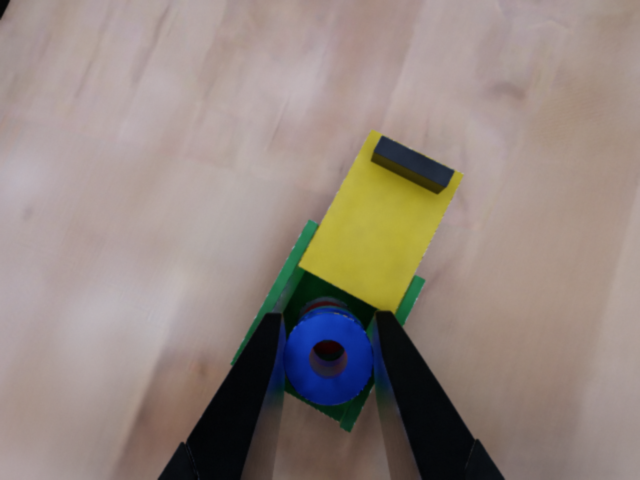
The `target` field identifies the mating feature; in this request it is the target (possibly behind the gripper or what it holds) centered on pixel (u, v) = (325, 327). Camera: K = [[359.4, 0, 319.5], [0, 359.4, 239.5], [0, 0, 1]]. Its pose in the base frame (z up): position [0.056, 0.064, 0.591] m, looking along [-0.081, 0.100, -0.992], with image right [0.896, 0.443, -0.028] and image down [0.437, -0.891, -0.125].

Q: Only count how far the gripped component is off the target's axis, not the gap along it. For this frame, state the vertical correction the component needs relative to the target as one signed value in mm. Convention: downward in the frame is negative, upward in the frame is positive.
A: +2.3 mm
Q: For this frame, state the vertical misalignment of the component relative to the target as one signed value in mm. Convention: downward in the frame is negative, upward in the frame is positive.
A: -2.3 mm
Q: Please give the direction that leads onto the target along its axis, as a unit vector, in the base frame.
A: [0.00, 0.00, -1.00]
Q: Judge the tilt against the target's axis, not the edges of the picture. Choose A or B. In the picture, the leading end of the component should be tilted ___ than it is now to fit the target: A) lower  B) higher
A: A
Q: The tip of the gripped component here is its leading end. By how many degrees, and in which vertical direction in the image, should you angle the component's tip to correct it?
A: 4° down
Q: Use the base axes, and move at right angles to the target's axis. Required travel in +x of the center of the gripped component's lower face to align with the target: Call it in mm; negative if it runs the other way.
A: -2.1
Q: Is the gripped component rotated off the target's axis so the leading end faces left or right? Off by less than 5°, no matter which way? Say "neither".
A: neither
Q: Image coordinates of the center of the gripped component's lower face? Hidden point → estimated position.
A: [329, 344]
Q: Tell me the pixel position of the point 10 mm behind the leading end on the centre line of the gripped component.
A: [328, 354]
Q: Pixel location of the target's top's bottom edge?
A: [325, 359]
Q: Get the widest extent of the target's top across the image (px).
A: 63
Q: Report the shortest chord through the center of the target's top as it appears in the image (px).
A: 61
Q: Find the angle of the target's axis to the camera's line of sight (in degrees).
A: 7
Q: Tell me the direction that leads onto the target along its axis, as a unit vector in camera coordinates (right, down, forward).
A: [0.03, 0.13, 0.99]
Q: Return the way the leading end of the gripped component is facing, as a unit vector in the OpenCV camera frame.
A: [0.04, 0.06, 1.00]
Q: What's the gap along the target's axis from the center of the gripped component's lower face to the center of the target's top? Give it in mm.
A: Unclear from nearly end-on: probably 15 to 28 mm. A look from the side would settle it.
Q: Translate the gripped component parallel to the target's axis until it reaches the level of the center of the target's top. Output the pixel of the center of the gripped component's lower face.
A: [329, 335]
